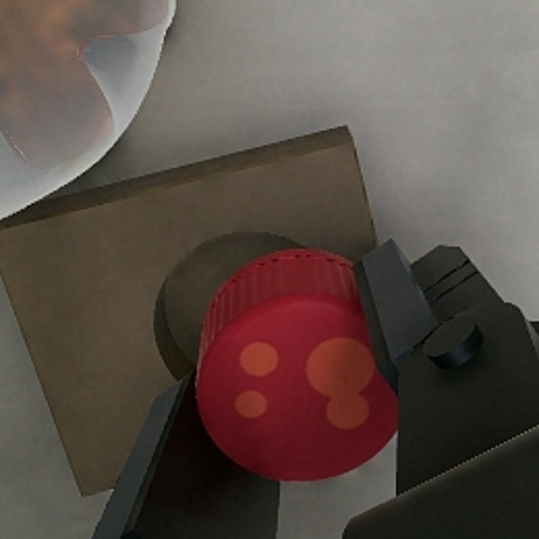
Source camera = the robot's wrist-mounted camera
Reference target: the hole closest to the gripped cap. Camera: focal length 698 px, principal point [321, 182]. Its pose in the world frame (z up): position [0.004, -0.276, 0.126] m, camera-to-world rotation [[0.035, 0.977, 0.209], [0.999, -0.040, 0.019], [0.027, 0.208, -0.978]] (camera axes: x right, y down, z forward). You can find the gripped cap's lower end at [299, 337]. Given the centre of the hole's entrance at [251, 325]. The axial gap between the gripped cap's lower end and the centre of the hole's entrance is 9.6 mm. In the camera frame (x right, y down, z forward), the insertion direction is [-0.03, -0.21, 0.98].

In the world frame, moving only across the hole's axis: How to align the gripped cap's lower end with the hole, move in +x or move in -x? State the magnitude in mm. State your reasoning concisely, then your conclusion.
Move right ≈ -7.8 mm, along [0.13, 0.99, 0.00]
Move away from the camera ≈ 2.8 mm, along [0.99, -0.13, 0.00]
x: -7.8 × 0.13 + 2.8 × 0.99 = 1.8 mm
So: 1.8 mm +x

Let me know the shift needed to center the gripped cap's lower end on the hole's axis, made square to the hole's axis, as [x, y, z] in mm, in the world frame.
[1.8, -8.1, 0.0]

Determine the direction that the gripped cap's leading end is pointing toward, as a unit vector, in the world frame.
[-0.08, -0.04, -1.00]

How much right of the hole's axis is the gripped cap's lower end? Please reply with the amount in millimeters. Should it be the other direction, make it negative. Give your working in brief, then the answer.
Leading end at [299, 337], hole at [251, 325]
Gap along the axis ≈ 9.6 mm
Pushed straight in, it lands at [299, 313]
Its miss has a component of 47.0 px right
Scale that way ≈ 6.01 px/mm
Offset = 47.0 / 6.01 = 7.8 mm
So: 7.8

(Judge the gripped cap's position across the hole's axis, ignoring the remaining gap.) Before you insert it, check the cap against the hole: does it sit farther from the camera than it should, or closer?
Closer

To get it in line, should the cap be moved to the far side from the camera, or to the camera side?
To the far side from the camera, 2.8 mm.

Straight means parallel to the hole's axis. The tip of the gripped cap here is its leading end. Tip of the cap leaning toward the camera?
Yes

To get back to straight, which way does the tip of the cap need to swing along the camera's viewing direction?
Away from the camera
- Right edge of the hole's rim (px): [348, 333]
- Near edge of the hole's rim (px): [259, 231]
